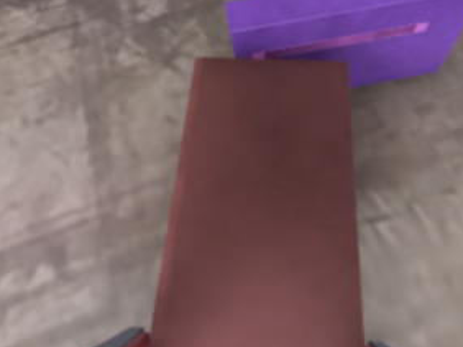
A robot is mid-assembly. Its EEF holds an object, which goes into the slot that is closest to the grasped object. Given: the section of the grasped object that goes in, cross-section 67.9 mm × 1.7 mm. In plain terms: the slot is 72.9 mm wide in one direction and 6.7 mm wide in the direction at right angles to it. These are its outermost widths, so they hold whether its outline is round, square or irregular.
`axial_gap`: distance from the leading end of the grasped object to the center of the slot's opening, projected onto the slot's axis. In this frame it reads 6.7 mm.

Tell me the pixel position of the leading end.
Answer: (271, 58)
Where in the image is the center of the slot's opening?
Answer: (340, 41)
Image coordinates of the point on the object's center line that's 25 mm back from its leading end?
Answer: (268, 110)
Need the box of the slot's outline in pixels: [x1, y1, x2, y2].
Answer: [264, 24, 416, 59]
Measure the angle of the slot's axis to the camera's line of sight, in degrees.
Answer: 60°
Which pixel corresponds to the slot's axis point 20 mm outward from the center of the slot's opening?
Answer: (352, 78)
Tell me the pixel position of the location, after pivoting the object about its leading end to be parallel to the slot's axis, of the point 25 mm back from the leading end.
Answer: (282, 109)
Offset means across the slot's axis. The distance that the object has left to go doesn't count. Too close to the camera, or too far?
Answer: Too close.
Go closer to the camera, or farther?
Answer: Farther.
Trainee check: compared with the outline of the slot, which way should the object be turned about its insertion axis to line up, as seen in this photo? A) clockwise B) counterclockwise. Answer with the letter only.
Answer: B
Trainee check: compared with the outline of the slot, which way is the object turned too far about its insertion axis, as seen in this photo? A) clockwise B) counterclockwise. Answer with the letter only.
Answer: A
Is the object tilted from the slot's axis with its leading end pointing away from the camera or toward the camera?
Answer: away
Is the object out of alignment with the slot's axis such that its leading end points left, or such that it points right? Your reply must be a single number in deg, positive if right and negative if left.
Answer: 13
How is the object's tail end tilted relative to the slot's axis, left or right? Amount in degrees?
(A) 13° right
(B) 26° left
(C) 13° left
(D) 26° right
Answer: C
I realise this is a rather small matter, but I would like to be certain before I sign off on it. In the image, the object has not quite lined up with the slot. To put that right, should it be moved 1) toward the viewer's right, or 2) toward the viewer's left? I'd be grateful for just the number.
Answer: 1
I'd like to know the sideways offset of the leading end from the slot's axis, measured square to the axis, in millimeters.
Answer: 35.0 mm
